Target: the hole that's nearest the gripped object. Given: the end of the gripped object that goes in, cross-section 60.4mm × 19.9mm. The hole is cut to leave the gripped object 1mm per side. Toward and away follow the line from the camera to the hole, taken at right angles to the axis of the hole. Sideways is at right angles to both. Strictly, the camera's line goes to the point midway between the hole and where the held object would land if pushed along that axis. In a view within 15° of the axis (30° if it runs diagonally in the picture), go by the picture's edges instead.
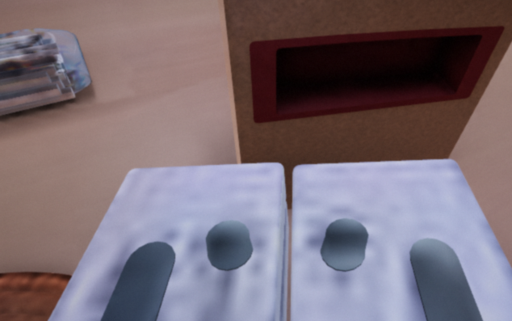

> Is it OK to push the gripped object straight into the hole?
Not yet. Swing the gripped object's back end 10 deg right and 12 deg away from the camera, pivoting on its leading end. Roll it 4 deg clockwise, as seen from its back end. Shift the gripped object 31.0 mm right and 15.3 mm away from the camera. Then push it straight in.

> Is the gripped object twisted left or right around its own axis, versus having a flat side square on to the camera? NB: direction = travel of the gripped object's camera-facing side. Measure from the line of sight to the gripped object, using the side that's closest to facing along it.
Left

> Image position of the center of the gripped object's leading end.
(296, 195)

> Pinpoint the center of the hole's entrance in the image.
(379, 74)

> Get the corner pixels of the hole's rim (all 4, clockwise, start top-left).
(276, 47), (484, 33), (455, 94), (276, 115)

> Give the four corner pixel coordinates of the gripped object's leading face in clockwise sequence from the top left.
(131, 163), (455, 155), (431, 221), (163, 228)

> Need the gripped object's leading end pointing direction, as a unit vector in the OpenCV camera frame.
[-0.03, -0.67, 0.74]

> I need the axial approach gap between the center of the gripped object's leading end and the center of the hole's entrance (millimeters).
37.1 mm

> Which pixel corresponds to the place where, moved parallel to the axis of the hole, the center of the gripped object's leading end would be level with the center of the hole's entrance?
(264, 89)

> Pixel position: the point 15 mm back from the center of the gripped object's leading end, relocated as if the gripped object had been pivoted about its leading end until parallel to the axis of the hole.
(317, 262)
